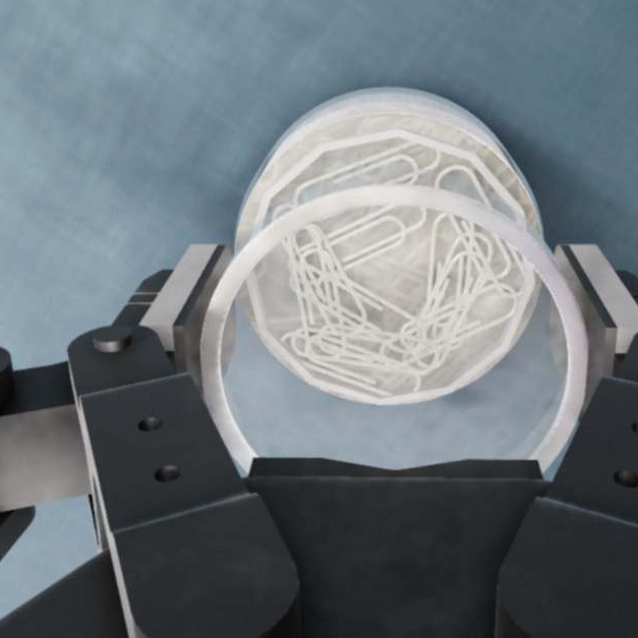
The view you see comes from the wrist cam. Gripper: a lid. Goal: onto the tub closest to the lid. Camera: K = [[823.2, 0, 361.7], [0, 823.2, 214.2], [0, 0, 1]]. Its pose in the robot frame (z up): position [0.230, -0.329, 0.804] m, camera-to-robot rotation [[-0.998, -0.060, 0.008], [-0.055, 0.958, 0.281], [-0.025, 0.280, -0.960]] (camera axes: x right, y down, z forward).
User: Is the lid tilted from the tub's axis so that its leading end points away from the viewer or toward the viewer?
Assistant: toward

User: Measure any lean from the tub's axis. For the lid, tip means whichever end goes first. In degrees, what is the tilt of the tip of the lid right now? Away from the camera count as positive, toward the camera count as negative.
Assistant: -2°

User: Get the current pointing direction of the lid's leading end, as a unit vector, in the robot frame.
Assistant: [0.00, -0.03, -1.00]

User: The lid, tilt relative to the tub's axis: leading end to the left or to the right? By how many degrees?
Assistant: 0 deg

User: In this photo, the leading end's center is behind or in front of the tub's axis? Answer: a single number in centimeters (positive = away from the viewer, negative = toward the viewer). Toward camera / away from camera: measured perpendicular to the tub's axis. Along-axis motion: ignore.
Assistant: +0.6

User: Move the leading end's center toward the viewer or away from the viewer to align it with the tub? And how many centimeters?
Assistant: 0.6 cm toward

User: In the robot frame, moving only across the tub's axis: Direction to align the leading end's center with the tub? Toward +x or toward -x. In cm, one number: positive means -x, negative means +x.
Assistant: -0.1

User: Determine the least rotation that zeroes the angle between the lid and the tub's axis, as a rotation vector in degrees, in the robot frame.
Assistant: [2, 0, 0]

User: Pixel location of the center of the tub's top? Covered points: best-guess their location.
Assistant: (388, 273)

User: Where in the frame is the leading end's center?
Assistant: (392, 338)

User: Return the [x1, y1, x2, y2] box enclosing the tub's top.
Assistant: [243, 129, 535, 404]

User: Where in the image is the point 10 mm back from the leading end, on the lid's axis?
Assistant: (392, 366)

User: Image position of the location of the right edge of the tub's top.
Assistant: (536, 271)

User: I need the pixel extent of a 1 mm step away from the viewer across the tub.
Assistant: 5.0

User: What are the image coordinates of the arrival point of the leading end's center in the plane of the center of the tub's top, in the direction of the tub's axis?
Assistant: (391, 304)

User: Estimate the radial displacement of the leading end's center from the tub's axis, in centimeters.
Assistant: 0.6
